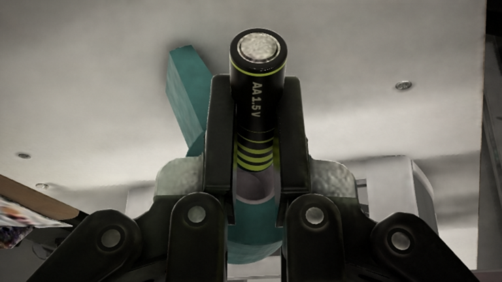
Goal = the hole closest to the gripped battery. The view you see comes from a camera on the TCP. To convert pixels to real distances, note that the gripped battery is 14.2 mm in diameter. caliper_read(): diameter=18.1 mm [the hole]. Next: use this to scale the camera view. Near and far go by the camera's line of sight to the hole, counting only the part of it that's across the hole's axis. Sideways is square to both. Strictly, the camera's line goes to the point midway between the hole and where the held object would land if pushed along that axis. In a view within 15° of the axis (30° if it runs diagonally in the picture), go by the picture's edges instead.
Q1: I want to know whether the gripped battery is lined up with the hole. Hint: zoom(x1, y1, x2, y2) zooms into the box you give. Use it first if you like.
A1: zoom(180, 50, 380, 250)
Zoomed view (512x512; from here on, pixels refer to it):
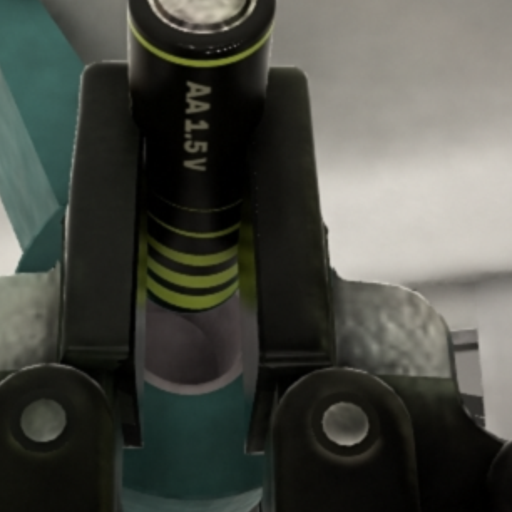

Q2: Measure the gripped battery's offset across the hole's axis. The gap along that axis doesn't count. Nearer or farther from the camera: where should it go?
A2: farther

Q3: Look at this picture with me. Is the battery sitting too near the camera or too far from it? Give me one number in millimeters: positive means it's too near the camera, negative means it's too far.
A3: +1.4 mm

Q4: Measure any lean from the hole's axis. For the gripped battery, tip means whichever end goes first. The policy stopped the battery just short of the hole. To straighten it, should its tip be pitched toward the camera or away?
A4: Its tip should be pitched away from the camera.

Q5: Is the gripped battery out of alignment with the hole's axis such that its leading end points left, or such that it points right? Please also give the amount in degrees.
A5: 13 degrees right

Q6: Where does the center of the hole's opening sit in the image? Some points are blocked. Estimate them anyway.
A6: (185, 323)

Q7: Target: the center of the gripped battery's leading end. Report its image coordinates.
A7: (188, 273)

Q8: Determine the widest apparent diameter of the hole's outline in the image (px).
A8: 129

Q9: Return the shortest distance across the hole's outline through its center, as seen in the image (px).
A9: 116

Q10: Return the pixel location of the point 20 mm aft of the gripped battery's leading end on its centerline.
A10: (192, 181)

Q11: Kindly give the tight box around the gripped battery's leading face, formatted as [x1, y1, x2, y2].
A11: [136, 230, 240, 319]

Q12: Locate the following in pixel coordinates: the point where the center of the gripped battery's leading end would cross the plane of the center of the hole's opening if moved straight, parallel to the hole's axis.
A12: (163, 322)
